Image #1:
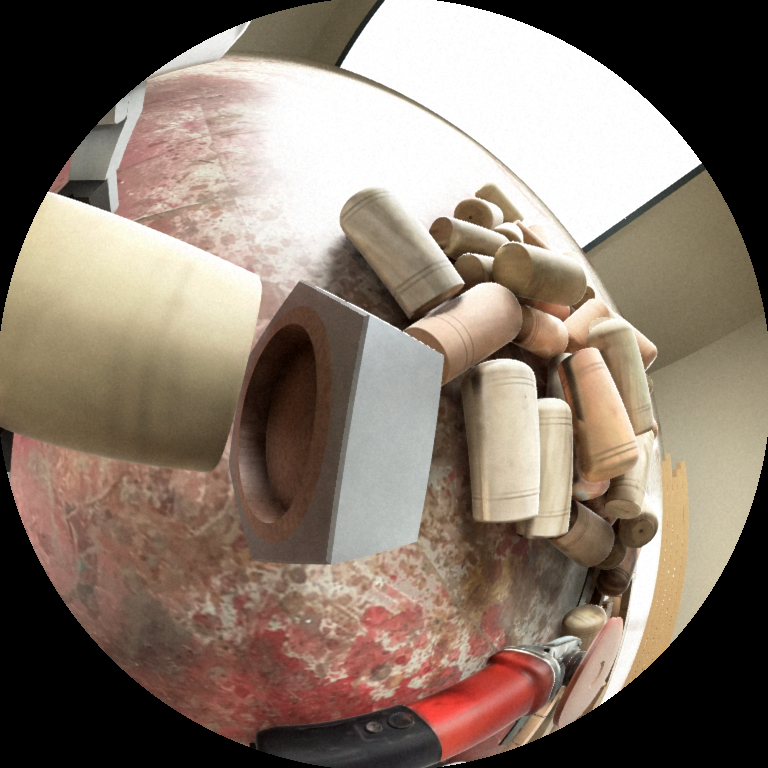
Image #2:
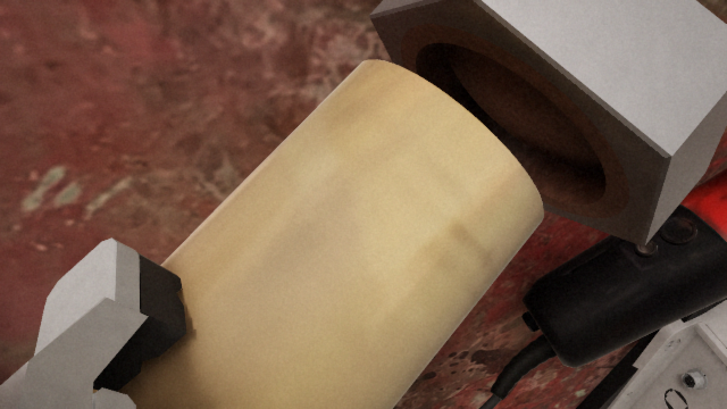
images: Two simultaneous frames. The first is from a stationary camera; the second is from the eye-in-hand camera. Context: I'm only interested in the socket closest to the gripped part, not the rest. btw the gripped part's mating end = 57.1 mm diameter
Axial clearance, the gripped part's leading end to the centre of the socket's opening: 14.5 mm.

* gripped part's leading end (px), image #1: (224,371)
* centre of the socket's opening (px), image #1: (265,420)
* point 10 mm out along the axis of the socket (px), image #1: (233,413)
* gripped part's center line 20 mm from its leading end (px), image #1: (159,353)
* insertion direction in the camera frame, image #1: [0.70, 0.23, 0.68]
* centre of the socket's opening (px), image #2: (502,129)
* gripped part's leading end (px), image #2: (447,144)
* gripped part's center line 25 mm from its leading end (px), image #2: (378,221)
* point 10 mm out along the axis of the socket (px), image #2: (477,158)
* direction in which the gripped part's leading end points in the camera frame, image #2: [0.67, -0.74, 0.06]
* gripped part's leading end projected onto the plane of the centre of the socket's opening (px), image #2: (486,100)
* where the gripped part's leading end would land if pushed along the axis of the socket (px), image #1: (269,383)
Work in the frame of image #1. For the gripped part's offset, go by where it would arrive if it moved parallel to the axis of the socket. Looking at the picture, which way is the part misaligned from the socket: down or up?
Up
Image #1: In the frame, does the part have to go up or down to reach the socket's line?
It has to go down in the frame.
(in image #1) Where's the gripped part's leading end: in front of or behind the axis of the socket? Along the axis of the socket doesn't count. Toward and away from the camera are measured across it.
behind
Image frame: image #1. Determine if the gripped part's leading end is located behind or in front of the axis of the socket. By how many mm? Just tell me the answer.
behind, 3.1 mm
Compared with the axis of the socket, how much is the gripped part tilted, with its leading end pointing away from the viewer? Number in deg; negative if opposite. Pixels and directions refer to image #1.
0
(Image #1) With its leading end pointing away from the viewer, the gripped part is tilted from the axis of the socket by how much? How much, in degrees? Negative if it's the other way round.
0
